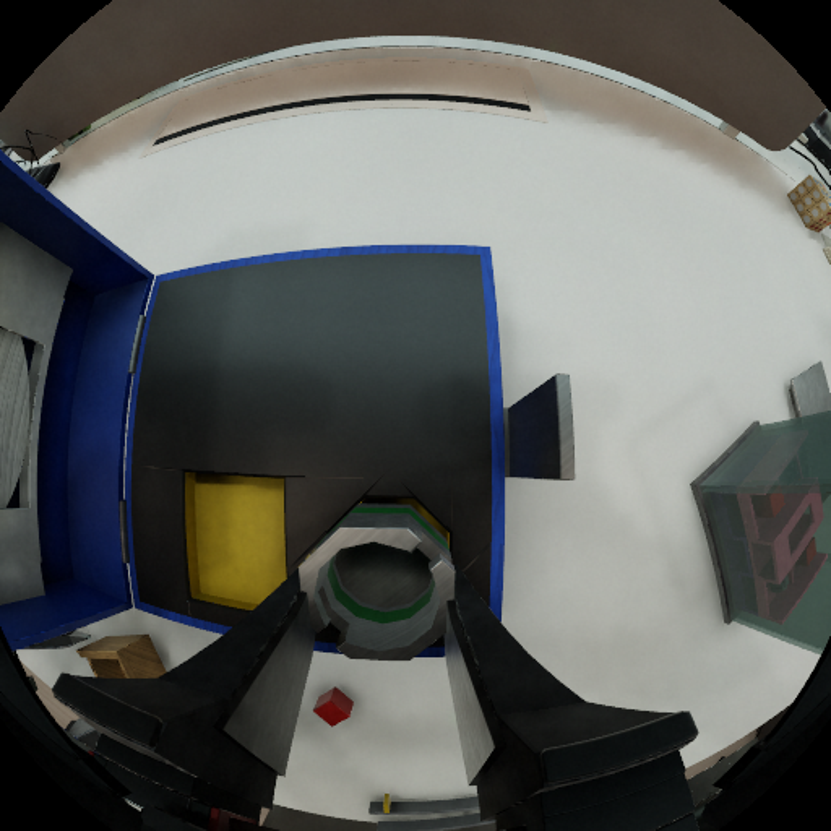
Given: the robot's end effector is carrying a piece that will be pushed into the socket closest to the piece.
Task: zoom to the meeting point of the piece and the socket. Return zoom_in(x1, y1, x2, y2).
zoom_in(290, 430, 520, 660)
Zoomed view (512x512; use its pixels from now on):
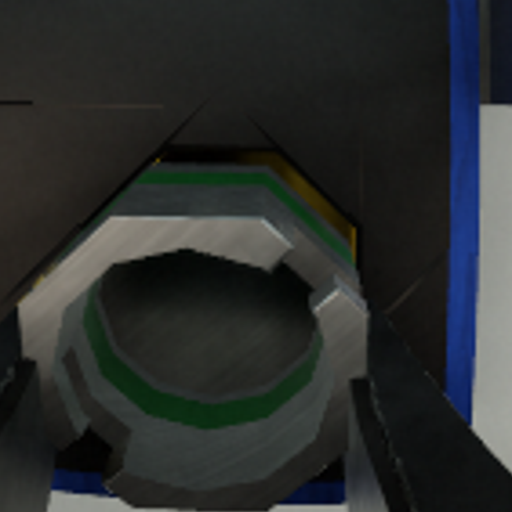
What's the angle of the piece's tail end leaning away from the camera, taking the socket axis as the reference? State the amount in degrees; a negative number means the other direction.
5.9
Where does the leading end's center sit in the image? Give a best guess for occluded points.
(211, 292)
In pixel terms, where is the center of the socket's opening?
(219, 284)
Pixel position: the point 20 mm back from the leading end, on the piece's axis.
(199, 345)
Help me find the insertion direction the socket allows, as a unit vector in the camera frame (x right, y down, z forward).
[0.01, 0.15, 0.99]
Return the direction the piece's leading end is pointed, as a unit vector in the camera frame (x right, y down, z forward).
[0.00, 0.04, 1.00]
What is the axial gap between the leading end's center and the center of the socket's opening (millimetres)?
6.0 mm
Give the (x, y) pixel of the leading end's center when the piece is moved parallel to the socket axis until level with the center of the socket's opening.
(215, 282)
